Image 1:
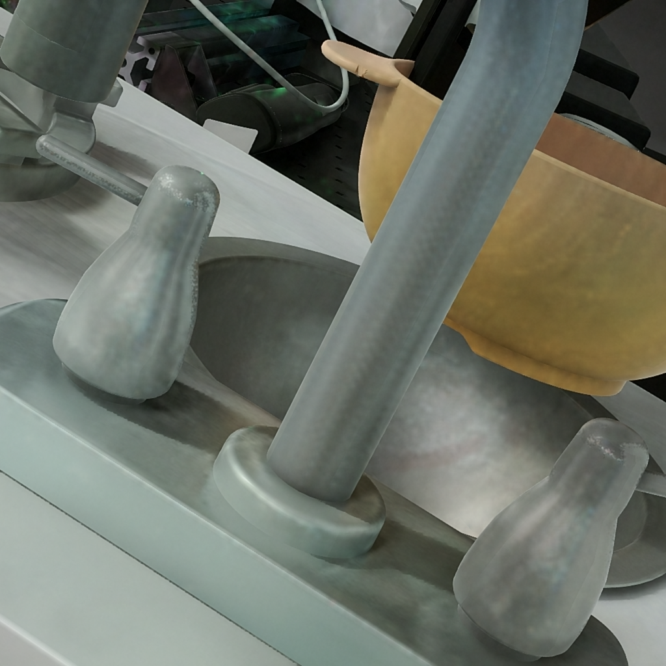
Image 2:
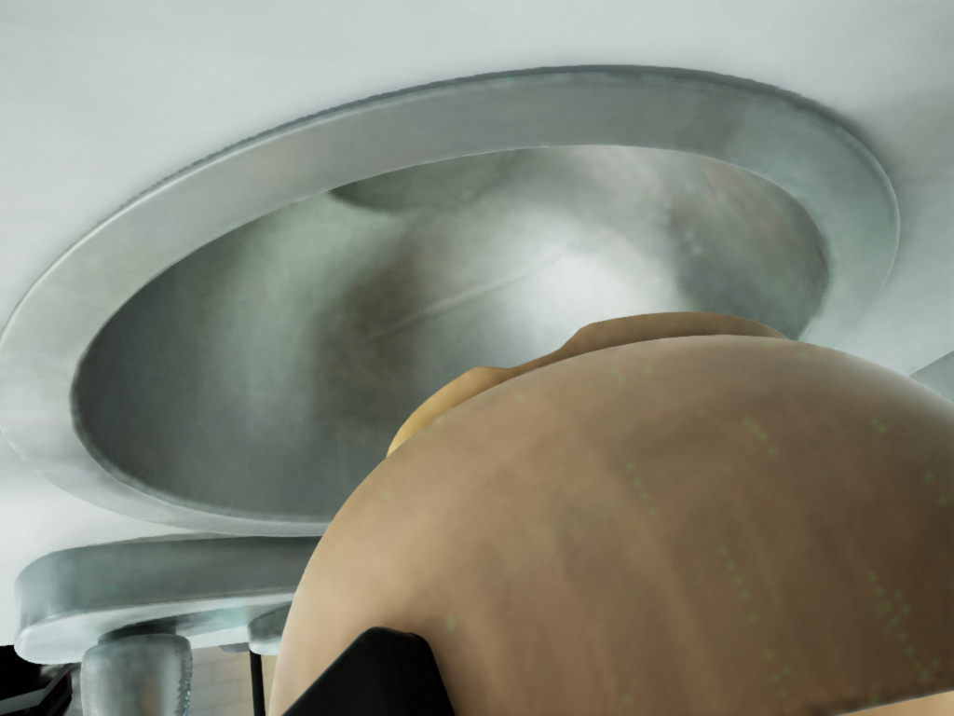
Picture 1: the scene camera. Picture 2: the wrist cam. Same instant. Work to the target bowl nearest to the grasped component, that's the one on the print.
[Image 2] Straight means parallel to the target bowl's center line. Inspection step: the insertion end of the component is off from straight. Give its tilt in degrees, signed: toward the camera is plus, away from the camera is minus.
-7°

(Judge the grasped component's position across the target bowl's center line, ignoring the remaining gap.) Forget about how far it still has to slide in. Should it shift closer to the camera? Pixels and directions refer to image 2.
No

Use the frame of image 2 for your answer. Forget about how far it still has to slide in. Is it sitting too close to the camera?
Yes

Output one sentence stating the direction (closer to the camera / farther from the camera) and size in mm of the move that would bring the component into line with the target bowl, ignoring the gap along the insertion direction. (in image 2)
Move it 12.0 mm farther from the camera.

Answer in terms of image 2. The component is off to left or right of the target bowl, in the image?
Right
